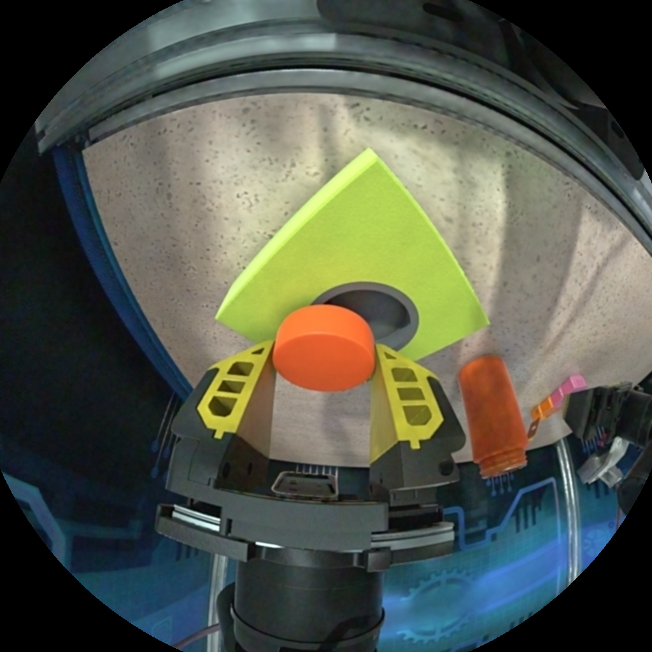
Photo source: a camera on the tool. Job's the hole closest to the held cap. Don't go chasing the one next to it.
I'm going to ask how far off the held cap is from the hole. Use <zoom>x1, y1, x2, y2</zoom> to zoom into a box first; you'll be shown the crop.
<zoom>190, 220, 480, 510</zoom>
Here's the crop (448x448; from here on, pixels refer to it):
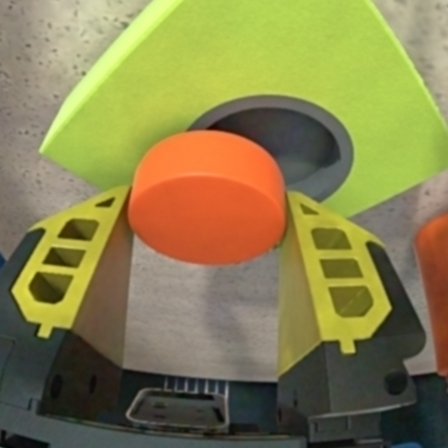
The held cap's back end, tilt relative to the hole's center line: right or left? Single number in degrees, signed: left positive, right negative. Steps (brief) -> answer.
Leading end at [209, 184]
10 mm back along its center line: [207, 207]
If it were straight, that would be at [207, 208]
The difference has a component of 0.4 px right
At about 3.02 px/mm, that's 0.4 / 3.02 = 0.1 mm
Its back end leans asin(0.1 / 10) = 1° that way, so its leading end points left
So: -1
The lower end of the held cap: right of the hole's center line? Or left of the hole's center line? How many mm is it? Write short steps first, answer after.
Leading end at [209, 184], hole at [265, 166]
Gap along the axis ≈ 4.8 mm
Pushed straight in, it lands at [210, 174]
Its miss has a component of 55.2 px left
Scale that way ≈ 2.87 px/mm
Offset = 55.2 / 2.87 = 19.2 mm
So: left, 19.2 mm
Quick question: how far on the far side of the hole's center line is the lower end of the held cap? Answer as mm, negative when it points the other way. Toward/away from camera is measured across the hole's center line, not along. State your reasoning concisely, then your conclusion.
Leading end at [209, 184], hole at [265, 166]
Gap along the axis ≈ 4.8 mm
Pushed straight in, it lands at [210, 174]
Its miss has a component of 9.7 px away from the camera
Scale that way ≈ 1.9 px/mm
Offset = 9.7 / 1.9 = 5.1 mm
So: 5.1
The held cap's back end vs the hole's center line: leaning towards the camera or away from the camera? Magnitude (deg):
towards, 1°
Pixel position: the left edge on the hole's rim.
[190, 163]
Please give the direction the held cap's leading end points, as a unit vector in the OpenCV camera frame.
[0.06, -0.72, 0.69]
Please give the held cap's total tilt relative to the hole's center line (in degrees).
2°
